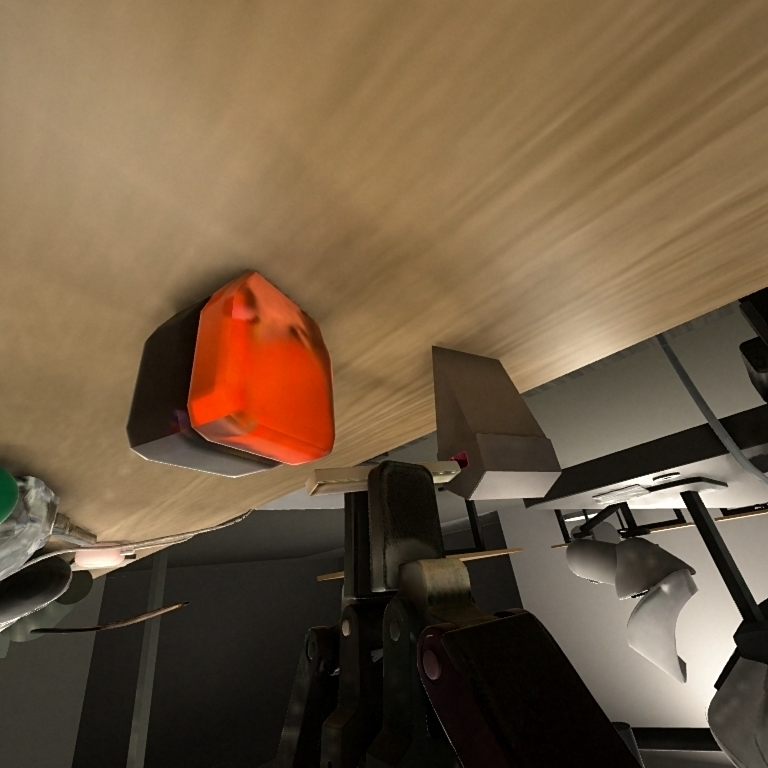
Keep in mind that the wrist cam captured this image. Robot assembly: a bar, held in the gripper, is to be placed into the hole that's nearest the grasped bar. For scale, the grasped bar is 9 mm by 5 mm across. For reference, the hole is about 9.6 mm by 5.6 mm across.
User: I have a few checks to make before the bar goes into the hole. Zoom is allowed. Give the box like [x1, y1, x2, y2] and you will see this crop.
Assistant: [400, 420, 500, 520]
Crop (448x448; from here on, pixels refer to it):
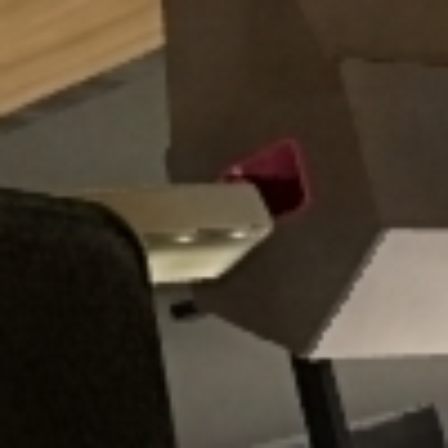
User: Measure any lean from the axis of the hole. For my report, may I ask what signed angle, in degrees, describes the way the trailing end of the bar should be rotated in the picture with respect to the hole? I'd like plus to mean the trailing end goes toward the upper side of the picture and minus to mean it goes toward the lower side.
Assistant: +4°
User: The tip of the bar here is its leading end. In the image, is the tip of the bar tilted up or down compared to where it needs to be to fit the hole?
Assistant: up
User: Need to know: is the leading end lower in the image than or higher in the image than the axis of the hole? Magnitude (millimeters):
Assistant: Lower, 3.5 mm
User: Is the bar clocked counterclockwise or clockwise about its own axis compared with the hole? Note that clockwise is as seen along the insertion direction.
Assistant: Counterclockwise
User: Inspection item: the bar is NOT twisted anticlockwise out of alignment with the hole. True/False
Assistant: False
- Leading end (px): (235, 229)
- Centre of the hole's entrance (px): (263, 189)
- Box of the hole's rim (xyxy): [222, 141, 306, 235]
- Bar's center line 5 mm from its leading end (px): (193, 232)
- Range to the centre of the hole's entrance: 15.5 cm
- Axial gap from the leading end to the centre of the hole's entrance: 3.3 mm
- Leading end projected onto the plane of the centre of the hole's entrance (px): (264, 229)
